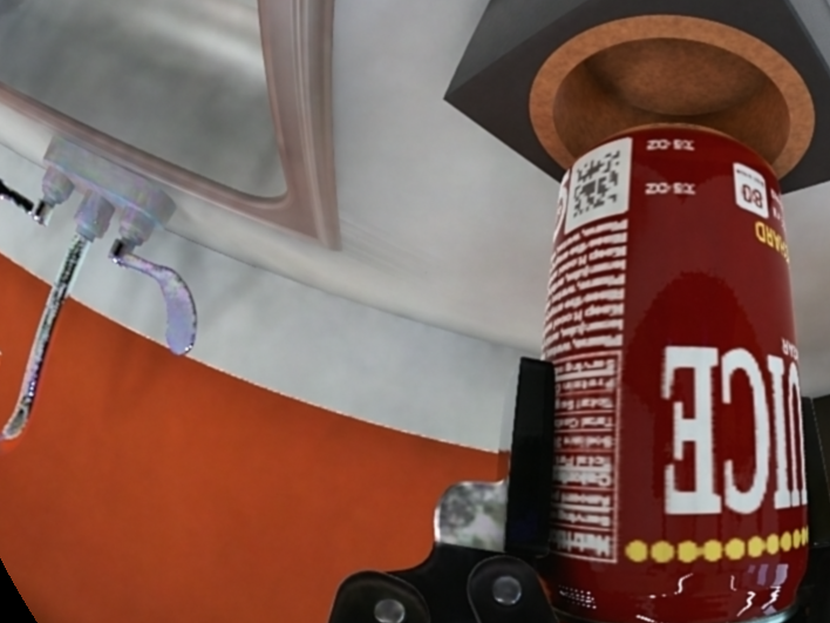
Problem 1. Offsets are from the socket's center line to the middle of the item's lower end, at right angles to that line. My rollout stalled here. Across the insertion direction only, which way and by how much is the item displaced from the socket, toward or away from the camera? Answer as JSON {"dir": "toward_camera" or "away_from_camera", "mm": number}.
{"dir": "away_from_camera", "mm": 17.3}
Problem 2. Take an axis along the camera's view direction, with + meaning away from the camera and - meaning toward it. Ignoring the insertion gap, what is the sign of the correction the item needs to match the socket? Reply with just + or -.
-
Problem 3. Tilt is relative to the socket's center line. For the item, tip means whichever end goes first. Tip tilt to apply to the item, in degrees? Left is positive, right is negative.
-4°
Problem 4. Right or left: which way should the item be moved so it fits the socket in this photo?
left
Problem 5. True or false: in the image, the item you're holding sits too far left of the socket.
False
